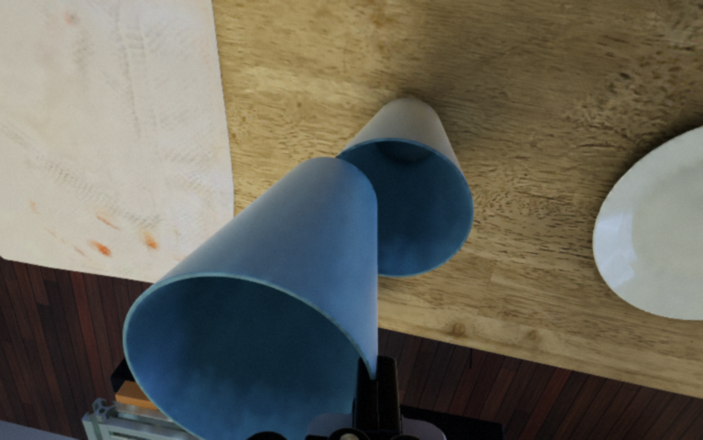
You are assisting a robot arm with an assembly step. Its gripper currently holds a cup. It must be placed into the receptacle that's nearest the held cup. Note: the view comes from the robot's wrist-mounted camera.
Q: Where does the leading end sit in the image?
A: (330,199)
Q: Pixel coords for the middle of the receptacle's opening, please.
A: (391,213)
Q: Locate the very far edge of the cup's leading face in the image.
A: (320,237)
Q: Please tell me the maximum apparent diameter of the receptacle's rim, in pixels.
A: 154 px
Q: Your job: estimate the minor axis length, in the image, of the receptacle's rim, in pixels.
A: 133 px
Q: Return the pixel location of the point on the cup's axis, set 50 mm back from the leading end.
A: (306,250)
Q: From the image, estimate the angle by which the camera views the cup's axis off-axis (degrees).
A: 31°
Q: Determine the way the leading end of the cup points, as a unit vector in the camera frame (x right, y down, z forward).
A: [0.18, -0.50, 0.84]
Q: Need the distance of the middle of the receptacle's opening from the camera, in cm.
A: 27.1 cm
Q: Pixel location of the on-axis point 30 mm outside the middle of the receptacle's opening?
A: (386,243)
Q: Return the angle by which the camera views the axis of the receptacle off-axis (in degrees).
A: 30°
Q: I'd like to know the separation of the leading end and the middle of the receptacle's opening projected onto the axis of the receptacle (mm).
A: 1.4 mm
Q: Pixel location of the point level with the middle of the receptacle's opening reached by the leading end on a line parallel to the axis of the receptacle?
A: (330,198)
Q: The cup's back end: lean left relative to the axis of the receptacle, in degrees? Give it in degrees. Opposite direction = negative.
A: 1
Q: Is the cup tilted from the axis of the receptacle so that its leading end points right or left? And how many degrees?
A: right, 1°
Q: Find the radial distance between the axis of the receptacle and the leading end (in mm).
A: 34.7 mm
